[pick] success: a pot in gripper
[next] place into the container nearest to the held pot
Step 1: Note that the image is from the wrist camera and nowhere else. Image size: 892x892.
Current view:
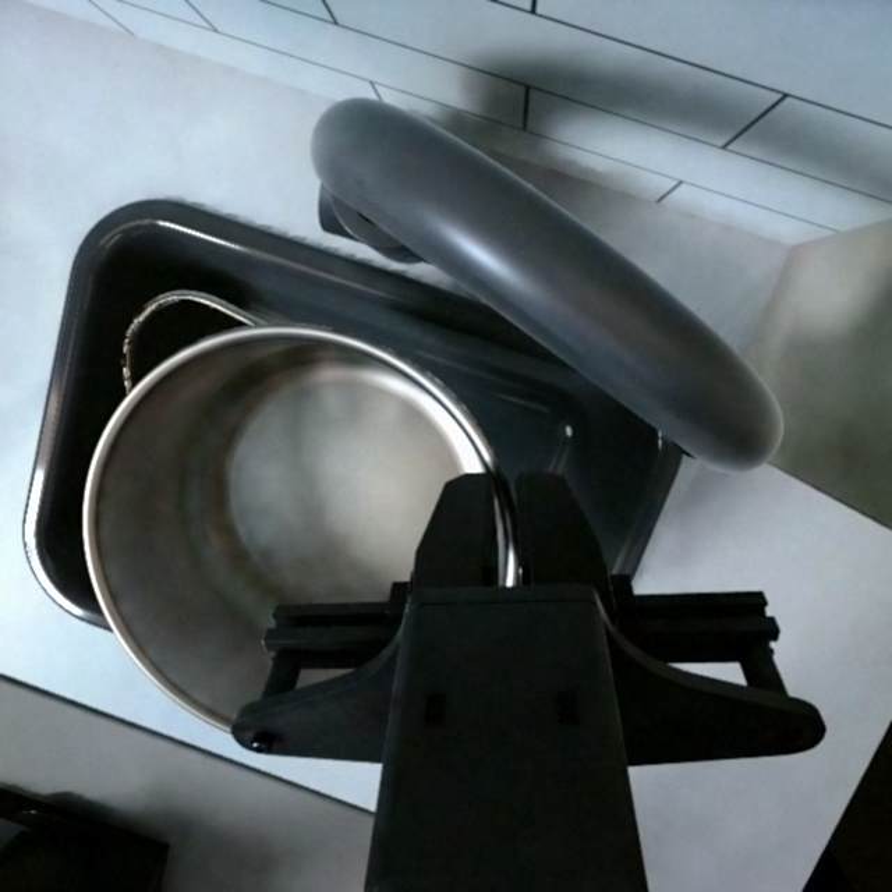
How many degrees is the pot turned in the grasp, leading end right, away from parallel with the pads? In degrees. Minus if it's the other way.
0
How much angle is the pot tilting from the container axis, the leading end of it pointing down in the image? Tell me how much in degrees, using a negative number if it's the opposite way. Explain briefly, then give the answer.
Leading end at (345, 499)
50 mm back along its center line: (296, 550)
If it were straight, that would be at (297, 547)
The difference has a component of 2.4 px down in the image
At about 3.54 px/mm, that's 2.4 / 3.54 = 0.7 mm
Its tail end leans asin(0.7 / 50) = 1° that way, so its leading end points up in the image
So: -1
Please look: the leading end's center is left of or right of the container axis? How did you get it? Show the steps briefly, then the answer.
Leading end at (345, 499), container at (329, 500)
Gap along the axis ≈ 26.5 mm
Pushed straight in, it lands at (362, 481)
Its miss has a component of 34.4 px right
Scale that way ≈ 2.52 px/mm
Offset = 34.4 / 2.52 = 13.7 mm
So: right
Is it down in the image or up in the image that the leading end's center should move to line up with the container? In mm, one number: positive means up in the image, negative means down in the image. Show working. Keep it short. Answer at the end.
Leading end at (345, 499), container at (329, 500)
Gap along the axis ≈ 26.5 mm
Pushed straight in, it lands at (362, 481)
Its miss has a component of 20.7 px up in the image
Scale that way ≈ 2.5 px/mm
Offset = 20.7 / 2.5 = 8.3 mm
So: -8.3
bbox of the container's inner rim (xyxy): [26, 203, 687, 771]
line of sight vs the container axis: 22°
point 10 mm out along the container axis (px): (321, 507)
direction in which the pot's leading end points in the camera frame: [0.11, -0.19, 0.97]
